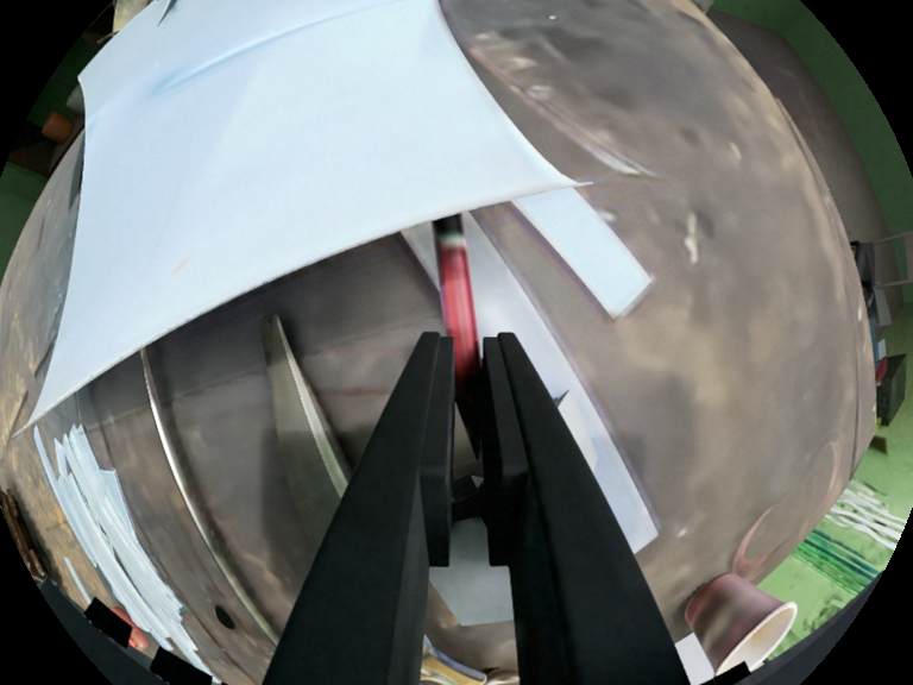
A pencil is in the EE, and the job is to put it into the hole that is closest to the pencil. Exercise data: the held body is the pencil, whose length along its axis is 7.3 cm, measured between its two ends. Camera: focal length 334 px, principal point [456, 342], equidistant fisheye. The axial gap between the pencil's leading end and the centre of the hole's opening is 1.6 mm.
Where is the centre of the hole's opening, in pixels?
[458, 489]
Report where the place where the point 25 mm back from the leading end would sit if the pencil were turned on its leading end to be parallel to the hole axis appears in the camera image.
[433, 365]
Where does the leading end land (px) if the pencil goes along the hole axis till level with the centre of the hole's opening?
[480, 465]
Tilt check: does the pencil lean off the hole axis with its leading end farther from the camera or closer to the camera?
Farther
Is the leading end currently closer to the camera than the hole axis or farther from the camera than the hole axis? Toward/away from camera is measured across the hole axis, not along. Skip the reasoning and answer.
Farther
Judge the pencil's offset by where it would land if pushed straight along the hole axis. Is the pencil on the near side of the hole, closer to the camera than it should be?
No
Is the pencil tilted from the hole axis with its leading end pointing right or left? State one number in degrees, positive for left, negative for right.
17
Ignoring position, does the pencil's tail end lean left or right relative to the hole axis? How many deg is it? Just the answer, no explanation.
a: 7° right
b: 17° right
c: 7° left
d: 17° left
b
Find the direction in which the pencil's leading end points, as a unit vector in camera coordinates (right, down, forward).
[0.13, 0.99, 0.04]
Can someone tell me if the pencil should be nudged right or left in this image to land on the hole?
It should be nudged left.
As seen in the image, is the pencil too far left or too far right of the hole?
Too far right
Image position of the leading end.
[477, 459]
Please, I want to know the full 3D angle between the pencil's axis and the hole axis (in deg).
18
